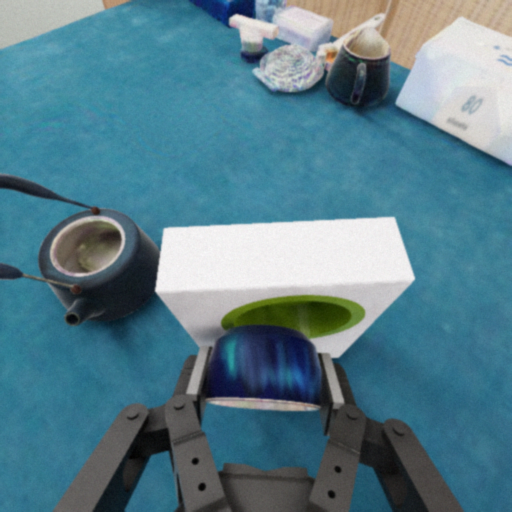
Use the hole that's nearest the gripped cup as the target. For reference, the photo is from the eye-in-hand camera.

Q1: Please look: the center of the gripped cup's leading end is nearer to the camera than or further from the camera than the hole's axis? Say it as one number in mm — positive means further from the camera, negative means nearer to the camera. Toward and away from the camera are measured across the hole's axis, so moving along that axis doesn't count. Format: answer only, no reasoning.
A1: +13
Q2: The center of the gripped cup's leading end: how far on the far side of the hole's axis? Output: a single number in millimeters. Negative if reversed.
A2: +13
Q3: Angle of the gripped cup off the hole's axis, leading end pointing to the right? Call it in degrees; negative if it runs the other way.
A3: +5.6
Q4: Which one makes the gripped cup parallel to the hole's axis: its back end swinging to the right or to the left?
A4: Right
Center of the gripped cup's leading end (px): (265, 336)
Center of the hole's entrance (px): (292, 322)
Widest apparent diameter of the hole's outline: 118 px
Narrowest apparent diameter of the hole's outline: 36 px
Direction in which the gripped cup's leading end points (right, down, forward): [0.06, -0.87, 0.50]
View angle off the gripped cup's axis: 75.0°
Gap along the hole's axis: 3 mm
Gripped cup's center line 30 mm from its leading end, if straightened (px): (268, 391)
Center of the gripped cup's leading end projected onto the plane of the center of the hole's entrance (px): (265, 331)
